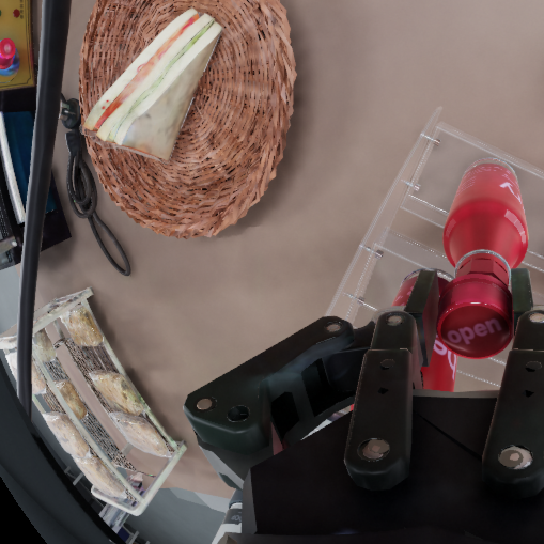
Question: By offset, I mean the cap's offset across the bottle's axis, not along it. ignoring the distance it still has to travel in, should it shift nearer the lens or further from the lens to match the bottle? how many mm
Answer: further from the lens, 2.8 mm
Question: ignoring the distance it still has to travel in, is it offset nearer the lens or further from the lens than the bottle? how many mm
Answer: nearer the lens, 2.8 mm
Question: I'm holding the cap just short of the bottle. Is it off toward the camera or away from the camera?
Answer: It's off toward the camera.
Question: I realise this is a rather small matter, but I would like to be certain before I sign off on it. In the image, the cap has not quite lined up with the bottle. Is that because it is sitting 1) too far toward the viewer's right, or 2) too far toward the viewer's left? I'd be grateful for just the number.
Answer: 2
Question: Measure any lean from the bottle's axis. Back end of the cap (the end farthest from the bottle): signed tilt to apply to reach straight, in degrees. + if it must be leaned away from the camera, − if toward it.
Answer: -4°
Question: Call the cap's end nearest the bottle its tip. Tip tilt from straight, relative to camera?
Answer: 4° toward the camera.
